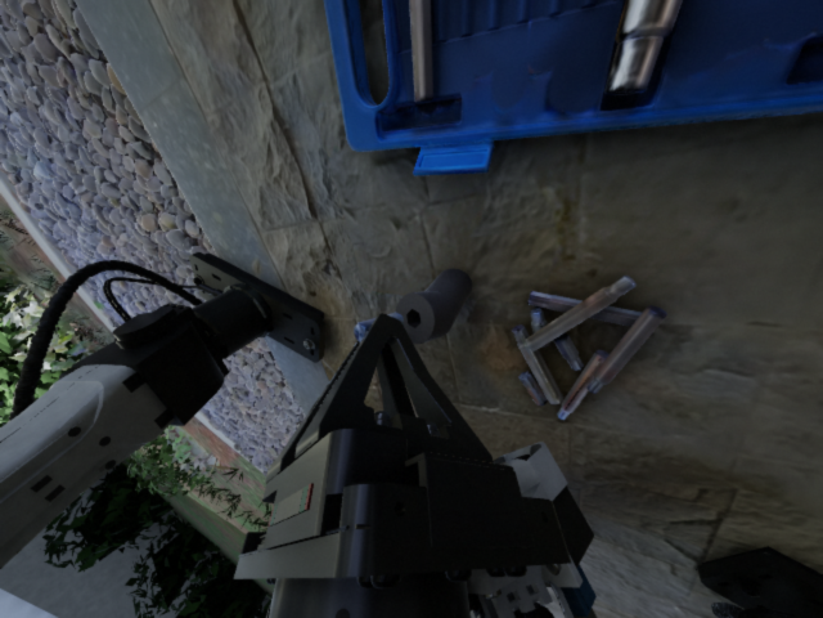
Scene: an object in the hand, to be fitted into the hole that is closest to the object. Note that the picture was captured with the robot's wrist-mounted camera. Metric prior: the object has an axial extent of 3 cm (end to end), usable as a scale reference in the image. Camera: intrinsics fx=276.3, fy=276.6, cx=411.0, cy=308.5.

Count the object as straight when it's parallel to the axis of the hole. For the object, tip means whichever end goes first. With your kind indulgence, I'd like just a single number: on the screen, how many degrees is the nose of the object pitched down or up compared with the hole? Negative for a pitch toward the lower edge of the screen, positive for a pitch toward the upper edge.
+4°
